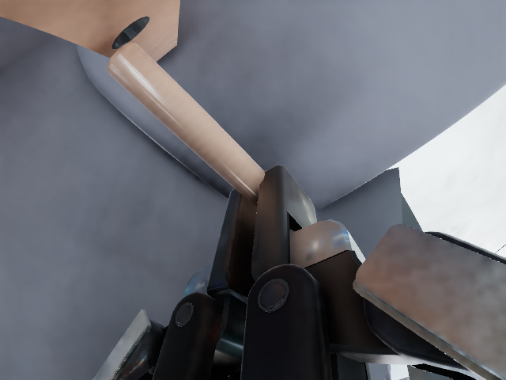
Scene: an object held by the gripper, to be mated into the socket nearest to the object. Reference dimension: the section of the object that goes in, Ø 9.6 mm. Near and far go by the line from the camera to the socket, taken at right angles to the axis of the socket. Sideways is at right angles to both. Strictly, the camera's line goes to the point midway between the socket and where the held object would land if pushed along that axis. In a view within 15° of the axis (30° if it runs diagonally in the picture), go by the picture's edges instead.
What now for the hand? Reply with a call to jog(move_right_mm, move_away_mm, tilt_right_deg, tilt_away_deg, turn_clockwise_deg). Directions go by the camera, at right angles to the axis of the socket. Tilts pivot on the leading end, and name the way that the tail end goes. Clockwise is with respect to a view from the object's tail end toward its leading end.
jog(5.9, 7.9, -5, -1, 0)
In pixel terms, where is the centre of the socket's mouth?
(130, 32)
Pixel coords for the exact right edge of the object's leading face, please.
(132, 40)
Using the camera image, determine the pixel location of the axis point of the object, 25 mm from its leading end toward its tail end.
(188, 121)
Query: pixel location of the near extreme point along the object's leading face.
(114, 51)
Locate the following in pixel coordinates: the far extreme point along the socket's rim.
(133, 37)
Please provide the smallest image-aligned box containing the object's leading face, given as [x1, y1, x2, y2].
[104, 40, 132, 69]
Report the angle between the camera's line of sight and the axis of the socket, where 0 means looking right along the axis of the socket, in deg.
72
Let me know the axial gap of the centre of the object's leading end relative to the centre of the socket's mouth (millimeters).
4.8
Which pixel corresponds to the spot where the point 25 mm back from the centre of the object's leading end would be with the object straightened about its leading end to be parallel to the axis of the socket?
(183, 127)
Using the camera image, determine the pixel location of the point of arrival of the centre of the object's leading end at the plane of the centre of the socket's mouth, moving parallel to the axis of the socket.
(107, 41)
